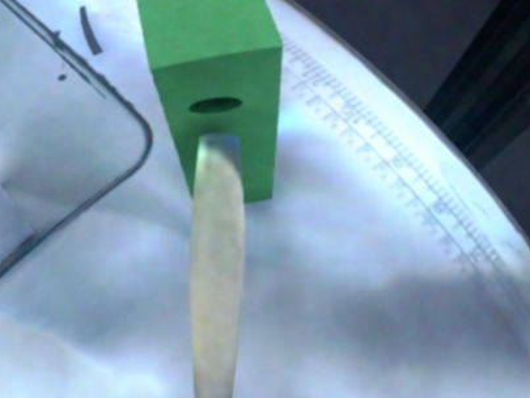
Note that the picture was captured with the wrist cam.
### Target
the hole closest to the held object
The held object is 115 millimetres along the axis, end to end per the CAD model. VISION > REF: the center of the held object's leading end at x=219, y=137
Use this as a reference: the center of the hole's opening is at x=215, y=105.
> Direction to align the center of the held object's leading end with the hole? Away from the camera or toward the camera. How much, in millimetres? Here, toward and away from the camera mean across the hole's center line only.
toward, 7.3 mm

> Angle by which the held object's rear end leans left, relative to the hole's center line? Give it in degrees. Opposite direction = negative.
12

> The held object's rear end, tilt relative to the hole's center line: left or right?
left

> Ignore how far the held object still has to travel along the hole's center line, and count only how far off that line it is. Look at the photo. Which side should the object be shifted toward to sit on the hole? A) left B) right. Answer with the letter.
B

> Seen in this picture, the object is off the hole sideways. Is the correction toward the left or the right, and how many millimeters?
Toward the right, 1.1 mm

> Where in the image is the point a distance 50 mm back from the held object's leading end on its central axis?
x=215, y=327

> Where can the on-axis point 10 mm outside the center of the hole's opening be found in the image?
x=223, y=137

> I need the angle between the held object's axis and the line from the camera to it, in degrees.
58 degrees

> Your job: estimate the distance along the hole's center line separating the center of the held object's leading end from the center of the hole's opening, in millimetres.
5.3 mm

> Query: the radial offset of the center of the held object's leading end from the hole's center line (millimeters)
7.4 mm
